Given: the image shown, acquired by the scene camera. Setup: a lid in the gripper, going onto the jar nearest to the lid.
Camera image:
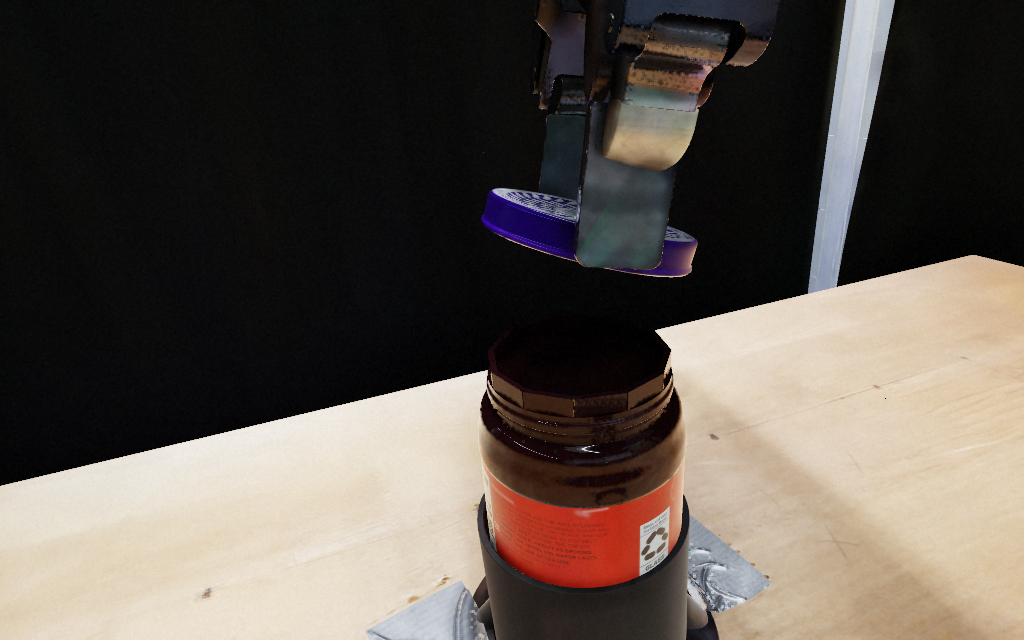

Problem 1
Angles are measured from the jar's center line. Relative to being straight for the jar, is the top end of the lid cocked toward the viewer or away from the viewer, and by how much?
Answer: Away from the viewer, 7°
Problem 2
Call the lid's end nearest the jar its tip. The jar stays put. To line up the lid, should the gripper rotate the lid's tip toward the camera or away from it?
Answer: Rotate the tip 7° away from the camera.
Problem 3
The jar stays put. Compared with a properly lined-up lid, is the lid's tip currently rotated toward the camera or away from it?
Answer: The tip is rotated 7° toward the camera.
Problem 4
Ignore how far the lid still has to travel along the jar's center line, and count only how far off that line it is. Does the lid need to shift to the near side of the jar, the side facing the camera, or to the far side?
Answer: near
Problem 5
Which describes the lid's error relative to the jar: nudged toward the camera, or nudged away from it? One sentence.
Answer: It's nudged away from the camera.
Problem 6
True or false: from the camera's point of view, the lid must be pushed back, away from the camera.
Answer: False
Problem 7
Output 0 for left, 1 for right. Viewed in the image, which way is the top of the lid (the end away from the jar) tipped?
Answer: 1
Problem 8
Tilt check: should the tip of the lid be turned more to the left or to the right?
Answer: right
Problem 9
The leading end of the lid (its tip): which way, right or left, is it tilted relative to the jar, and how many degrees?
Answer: Left, 16°
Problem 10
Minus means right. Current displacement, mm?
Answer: -3.3 mm
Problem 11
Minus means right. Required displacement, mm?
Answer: 3.3 mm
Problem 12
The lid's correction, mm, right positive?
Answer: -3.3 mm
